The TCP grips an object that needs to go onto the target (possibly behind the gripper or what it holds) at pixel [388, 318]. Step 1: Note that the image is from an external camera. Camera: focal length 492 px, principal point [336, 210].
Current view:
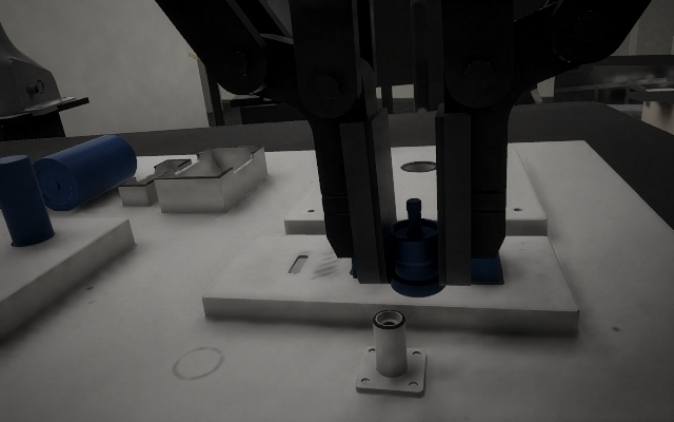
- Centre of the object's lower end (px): [418, 283]
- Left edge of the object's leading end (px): [390, 284]
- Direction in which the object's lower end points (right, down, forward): [0.11, 0.92, 0.37]
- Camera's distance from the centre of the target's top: 13.0 cm
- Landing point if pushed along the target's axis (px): [419, 322]
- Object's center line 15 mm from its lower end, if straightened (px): [416, 226]

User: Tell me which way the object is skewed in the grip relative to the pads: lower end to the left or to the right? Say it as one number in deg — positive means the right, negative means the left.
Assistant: 0

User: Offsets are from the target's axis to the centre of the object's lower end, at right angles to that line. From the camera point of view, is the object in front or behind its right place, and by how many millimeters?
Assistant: In front, 2.2 mm

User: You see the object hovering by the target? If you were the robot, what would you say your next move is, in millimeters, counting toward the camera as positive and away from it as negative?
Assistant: -2.2 mm

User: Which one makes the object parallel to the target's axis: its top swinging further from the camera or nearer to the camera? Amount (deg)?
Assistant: Further, 1°
